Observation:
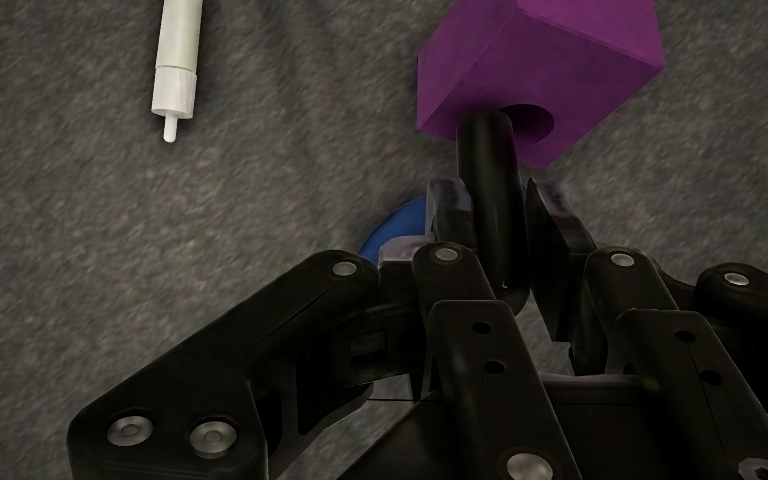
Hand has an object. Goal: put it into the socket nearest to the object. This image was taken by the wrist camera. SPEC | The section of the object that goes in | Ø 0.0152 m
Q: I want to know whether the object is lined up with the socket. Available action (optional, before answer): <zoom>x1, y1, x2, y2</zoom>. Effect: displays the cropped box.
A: <zoom>300, 40, 610, 350</zoom>
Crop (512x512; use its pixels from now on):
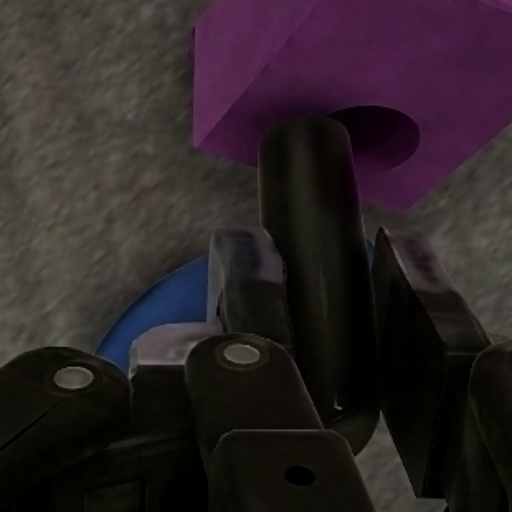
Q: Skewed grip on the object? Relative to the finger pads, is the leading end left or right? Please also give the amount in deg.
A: left, 2°
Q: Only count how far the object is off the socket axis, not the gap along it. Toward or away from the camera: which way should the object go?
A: Away from the camera
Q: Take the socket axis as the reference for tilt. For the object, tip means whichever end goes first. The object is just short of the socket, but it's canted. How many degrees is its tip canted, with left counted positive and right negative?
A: +3°
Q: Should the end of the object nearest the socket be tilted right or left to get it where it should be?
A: right
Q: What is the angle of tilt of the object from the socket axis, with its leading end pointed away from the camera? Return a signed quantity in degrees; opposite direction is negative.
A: -2
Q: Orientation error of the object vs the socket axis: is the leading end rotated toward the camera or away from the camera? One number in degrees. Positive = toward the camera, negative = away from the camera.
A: 2
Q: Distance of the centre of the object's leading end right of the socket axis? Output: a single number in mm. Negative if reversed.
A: -9.2
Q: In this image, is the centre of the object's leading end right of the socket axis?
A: no
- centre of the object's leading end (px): (303, 140)
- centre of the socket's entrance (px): (362, 141)
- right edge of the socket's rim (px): (420, 137)
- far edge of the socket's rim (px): (362, 175)
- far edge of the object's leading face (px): (305, 166)
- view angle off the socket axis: 53°
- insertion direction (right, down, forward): [0.04, -0.88, 0.47]
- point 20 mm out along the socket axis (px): (368, 248)
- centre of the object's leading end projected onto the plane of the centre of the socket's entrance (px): (302, 129)
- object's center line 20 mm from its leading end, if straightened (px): (306, 249)
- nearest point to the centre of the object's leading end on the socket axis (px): (363, 153)
